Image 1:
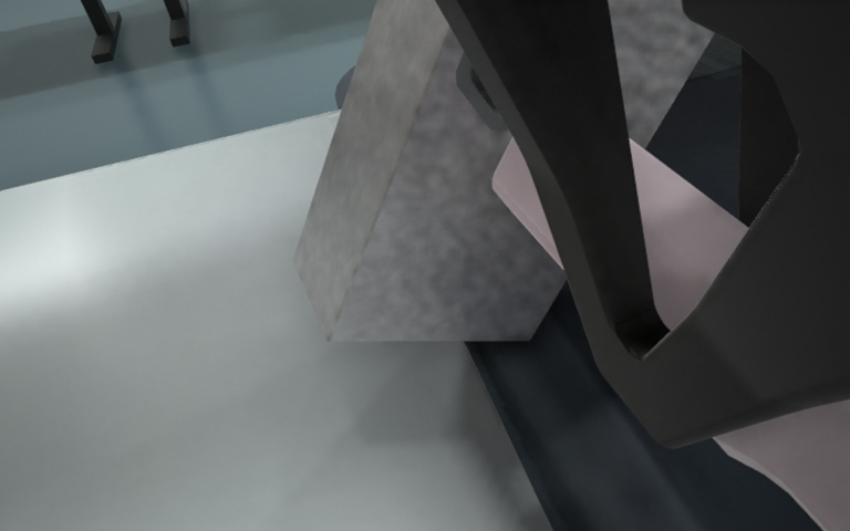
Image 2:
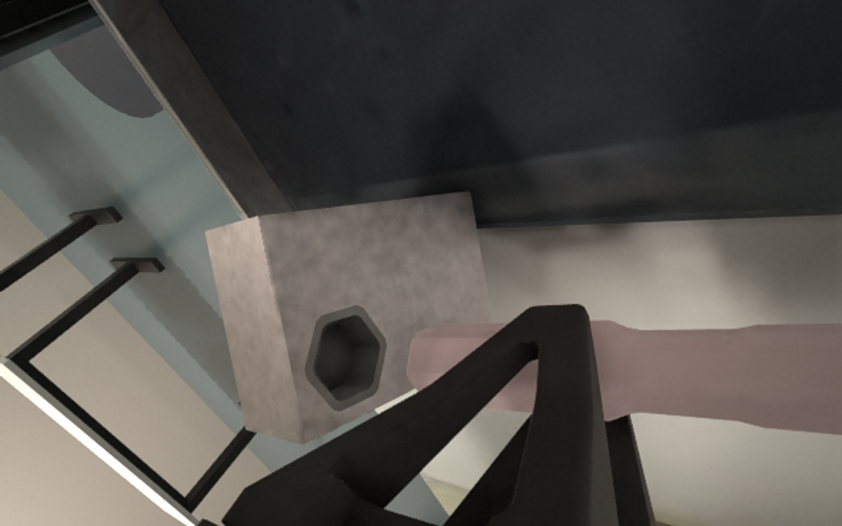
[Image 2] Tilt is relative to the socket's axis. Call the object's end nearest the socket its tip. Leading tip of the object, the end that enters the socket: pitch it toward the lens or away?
Away

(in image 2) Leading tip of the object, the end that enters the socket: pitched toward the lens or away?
Toward the lens

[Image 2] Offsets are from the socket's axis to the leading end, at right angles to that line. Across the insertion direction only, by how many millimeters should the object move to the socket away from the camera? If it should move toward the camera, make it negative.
-13 mm

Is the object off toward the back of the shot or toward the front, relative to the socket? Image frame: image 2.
Toward the back
